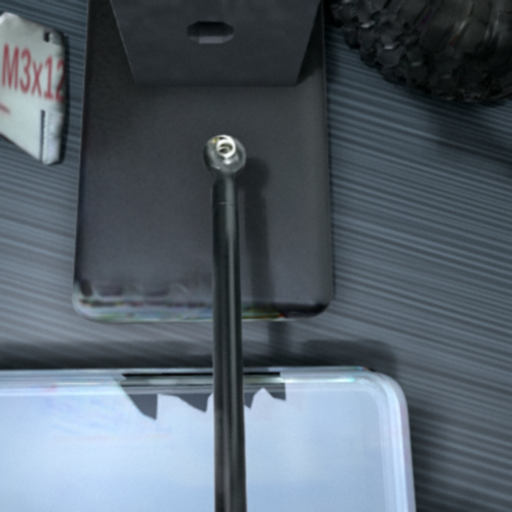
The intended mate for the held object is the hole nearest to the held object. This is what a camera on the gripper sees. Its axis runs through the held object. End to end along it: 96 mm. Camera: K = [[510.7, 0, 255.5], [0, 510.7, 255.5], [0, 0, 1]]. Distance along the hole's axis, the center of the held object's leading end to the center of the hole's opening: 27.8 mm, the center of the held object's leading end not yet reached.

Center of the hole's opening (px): [210, 32]
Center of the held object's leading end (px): [223, 138]
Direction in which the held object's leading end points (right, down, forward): [-0.04, -0.93, 0.36]
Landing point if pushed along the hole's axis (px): [220, 28]
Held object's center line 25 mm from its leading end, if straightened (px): [226, 246]
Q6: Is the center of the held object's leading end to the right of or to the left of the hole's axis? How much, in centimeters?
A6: 0.24 cm right
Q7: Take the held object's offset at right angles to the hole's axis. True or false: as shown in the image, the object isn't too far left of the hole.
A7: True
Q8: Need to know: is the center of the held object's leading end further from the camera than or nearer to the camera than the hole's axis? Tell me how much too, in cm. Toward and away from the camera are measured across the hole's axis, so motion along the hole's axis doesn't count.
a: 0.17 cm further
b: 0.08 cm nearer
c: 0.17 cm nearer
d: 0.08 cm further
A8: c
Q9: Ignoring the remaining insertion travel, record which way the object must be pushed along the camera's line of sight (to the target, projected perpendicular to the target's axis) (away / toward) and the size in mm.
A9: Away, 1.7 mm
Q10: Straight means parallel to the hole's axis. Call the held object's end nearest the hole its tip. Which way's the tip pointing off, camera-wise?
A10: Away from the camera.
